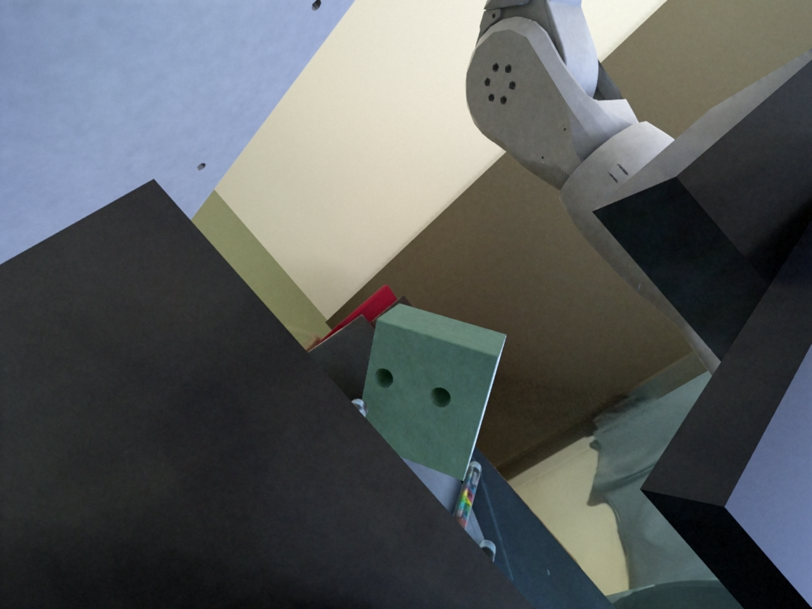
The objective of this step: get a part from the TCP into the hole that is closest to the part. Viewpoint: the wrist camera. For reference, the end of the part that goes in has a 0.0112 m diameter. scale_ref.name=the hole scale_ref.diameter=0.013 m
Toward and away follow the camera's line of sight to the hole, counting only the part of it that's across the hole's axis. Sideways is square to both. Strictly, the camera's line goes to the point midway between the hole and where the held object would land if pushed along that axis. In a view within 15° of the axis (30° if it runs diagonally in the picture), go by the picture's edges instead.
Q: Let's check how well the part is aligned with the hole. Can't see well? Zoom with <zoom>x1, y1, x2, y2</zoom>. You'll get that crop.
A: <zoom>310, 350, 410, 450</zoom>
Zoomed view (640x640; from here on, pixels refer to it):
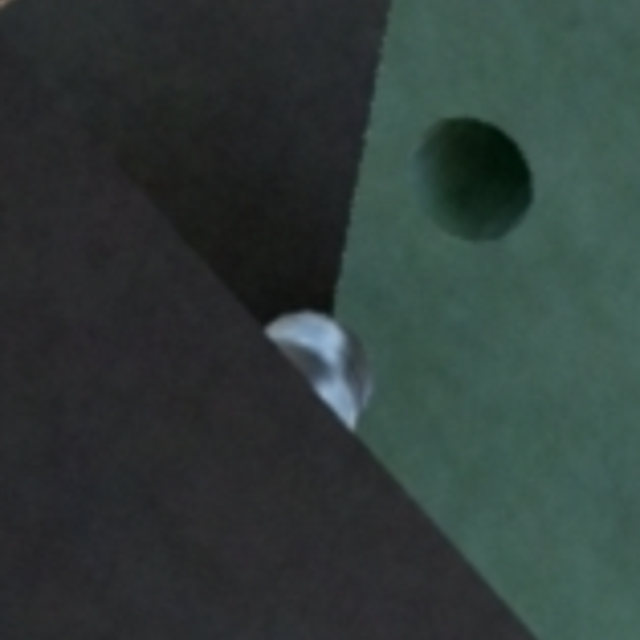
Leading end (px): (311, 371)
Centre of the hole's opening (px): (470, 179)
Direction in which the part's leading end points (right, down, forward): [0.08, -0.10, 0.99]
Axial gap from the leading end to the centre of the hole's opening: 29 mm
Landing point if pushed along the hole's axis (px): (436, 235)
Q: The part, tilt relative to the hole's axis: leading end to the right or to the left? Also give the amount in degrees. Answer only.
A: Left, 5 degrees
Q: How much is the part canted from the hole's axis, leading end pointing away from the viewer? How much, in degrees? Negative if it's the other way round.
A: 15
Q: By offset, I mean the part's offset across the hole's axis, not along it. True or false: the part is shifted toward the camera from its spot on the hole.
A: False
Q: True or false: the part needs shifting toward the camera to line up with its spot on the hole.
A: True
